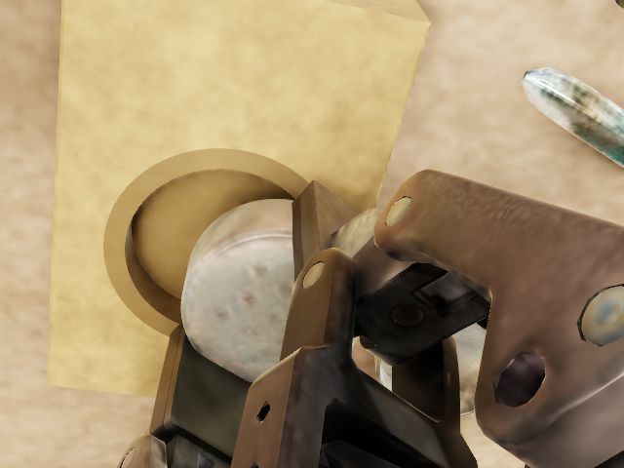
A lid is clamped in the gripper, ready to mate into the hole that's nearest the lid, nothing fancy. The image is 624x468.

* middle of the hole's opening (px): (222,256)
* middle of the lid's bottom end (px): (274,275)
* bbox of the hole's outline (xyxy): [124, 169, 318, 332]
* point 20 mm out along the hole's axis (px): (217,308)

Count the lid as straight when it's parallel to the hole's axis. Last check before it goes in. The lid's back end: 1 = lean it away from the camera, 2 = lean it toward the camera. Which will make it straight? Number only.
1

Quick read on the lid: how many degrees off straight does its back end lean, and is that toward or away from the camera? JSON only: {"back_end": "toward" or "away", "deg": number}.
{"back_end": "toward", "deg": 3}

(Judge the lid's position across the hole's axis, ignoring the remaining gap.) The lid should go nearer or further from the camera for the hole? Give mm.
Nearer, 1.6 mm.

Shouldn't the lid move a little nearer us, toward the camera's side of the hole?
Yes
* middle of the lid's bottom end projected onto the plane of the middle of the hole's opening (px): (274,264)
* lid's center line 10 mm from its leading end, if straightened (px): (274,301)

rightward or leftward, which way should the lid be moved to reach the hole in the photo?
leftward
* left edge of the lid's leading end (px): (185,272)
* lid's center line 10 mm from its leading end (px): (274,299)
